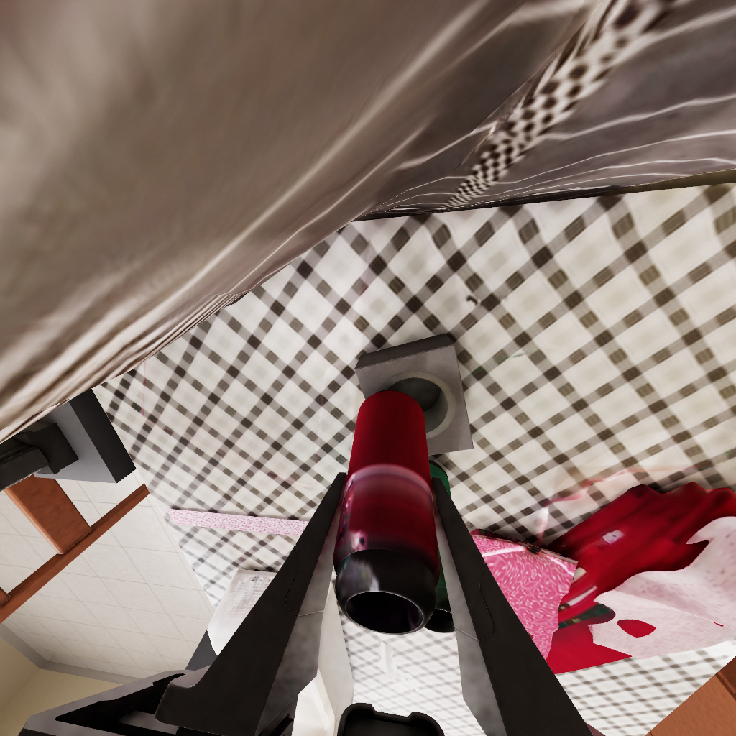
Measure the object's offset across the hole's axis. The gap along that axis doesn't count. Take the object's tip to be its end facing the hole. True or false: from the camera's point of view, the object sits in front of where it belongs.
False

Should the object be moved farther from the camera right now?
No

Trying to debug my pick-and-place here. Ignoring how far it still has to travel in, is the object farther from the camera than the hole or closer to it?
Farther

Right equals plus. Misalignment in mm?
-18 mm

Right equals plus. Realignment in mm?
18 mm

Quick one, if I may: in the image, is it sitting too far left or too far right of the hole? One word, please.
left
